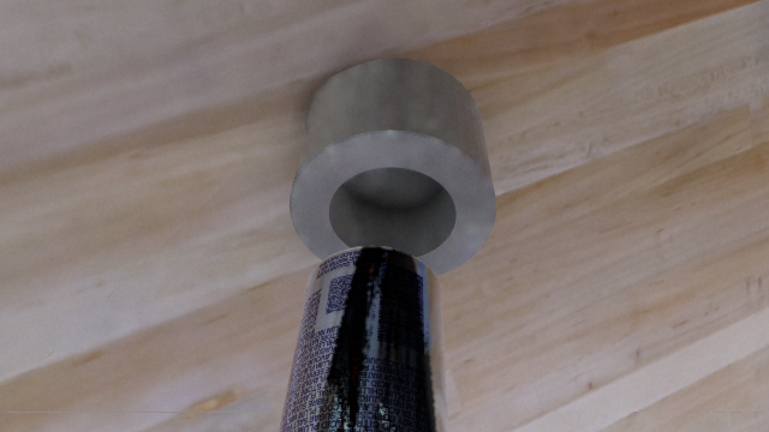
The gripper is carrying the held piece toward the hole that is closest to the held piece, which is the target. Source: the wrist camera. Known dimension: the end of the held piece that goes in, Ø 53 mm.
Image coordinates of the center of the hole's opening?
[392, 217]
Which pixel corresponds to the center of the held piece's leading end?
[375, 283]
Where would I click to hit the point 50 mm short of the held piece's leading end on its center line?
[366, 398]
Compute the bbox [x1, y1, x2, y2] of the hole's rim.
[328, 167, 455, 260]
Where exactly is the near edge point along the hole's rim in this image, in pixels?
[395, 167]
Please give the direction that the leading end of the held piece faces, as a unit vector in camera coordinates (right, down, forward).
[0.04, -0.67, 0.74]
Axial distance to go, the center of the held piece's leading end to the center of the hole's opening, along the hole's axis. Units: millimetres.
32 mm
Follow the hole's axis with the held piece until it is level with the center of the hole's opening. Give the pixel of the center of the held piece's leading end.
[379, 227]
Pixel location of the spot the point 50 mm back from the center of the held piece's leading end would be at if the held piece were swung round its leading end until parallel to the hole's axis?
[366, 400]
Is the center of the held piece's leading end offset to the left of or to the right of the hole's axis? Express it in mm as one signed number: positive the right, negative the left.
-6
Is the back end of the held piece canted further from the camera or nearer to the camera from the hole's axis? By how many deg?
Nearer, 1°
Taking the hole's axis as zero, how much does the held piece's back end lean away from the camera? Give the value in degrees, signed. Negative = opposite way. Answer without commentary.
-1
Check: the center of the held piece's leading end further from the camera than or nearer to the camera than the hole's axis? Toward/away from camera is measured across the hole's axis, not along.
Further
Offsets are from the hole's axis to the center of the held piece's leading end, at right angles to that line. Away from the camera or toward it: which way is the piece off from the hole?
away
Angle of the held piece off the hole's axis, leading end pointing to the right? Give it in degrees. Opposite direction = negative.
0
